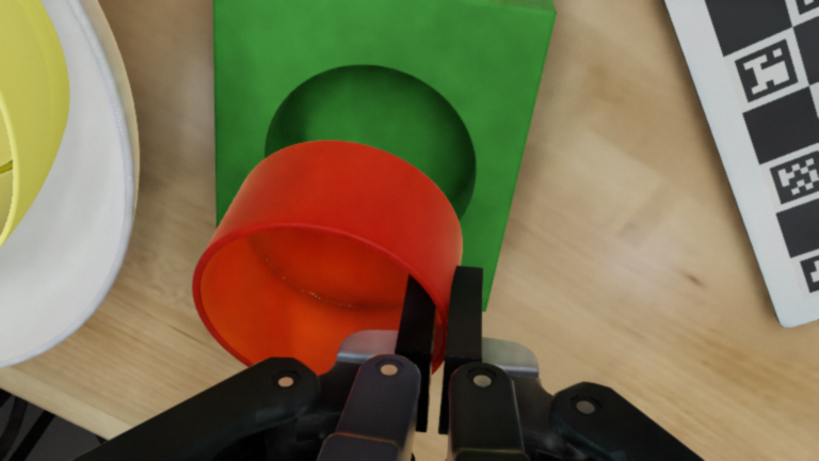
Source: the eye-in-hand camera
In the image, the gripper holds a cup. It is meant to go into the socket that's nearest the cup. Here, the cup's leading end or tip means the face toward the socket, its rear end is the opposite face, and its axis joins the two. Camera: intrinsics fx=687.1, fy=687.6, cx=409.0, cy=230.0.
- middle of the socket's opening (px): (369, 169)
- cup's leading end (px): (350, 228)
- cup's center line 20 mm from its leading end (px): (333, 281)
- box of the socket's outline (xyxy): [264, 65, 475, 259]
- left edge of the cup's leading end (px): (244, 191)
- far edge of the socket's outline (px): (338, 252)
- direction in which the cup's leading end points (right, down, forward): [0.16, -0.67, 0.72]
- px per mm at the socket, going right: 3.2
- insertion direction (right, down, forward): [0.11, -0.50, 0.86]
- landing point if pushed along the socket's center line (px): (369, 178)

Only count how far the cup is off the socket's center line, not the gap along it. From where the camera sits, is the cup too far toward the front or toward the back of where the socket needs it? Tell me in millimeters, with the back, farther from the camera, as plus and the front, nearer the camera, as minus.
+3 mm

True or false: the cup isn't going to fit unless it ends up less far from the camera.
True

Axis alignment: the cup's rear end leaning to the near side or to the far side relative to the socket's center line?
far side

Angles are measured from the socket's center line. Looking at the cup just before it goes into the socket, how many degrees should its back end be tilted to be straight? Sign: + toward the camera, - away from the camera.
+13°
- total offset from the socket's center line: 3 mm
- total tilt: 13°
